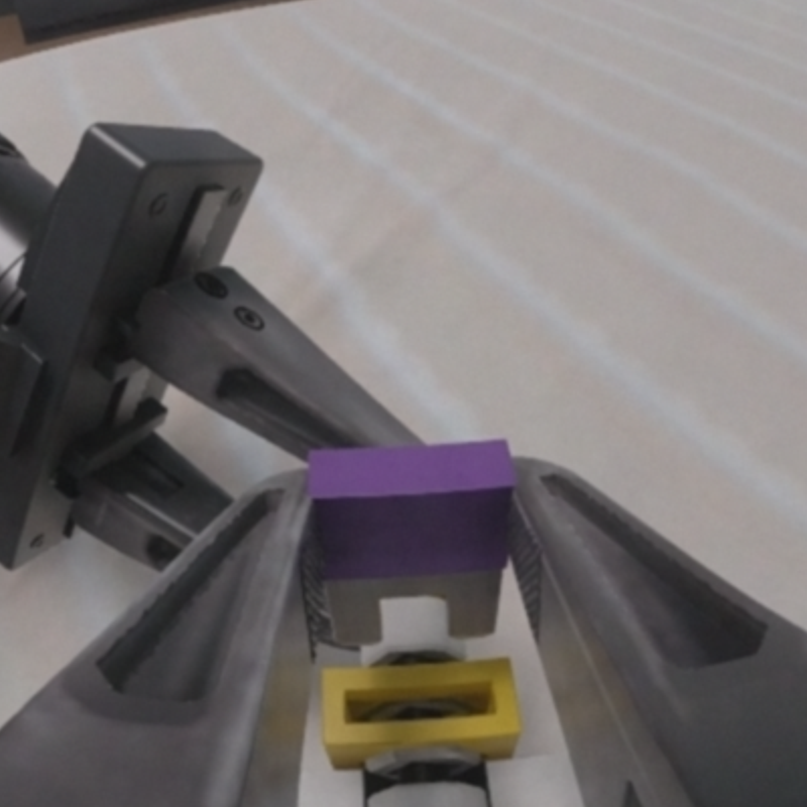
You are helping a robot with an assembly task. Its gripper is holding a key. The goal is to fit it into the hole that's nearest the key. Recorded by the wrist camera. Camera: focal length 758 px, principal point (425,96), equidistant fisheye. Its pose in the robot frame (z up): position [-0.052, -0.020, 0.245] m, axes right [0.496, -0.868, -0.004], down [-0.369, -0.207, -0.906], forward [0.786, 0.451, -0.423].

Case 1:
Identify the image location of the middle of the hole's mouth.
(419,703)
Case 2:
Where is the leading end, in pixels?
(415,638)
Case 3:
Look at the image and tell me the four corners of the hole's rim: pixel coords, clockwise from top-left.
(343,690), (492,681), (497,713), (344,723)
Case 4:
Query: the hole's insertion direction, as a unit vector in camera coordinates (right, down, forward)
[0.00, 0.91, 0.42]
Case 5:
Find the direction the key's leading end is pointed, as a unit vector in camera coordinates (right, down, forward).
[0.00, 0.94, 0.35]
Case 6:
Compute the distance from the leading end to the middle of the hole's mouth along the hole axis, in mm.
15 mm
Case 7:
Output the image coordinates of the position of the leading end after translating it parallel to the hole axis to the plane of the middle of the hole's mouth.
(416,671)
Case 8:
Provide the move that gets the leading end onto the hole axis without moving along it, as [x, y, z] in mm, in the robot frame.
[-5.2, -3.7, 0.0]
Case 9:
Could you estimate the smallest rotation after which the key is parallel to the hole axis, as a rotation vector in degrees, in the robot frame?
[2, -4, 0]
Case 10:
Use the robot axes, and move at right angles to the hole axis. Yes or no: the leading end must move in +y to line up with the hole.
no
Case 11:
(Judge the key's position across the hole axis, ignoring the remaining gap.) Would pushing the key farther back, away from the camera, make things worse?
Yes
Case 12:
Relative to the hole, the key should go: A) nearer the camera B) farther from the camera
A
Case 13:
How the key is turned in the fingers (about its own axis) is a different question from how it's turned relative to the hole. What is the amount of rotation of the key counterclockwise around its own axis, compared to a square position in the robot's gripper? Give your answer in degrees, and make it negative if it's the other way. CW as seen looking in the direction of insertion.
1.2
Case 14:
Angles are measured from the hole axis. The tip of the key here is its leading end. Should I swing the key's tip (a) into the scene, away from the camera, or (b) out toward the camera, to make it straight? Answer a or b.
a
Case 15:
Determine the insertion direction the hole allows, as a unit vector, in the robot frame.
[0.00, 0.00, -1.00]
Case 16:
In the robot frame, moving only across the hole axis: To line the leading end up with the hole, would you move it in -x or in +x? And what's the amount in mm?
-x, 5 mm
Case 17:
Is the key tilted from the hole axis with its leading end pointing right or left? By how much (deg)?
left, 0.2°
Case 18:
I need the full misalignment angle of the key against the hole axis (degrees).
4.6°
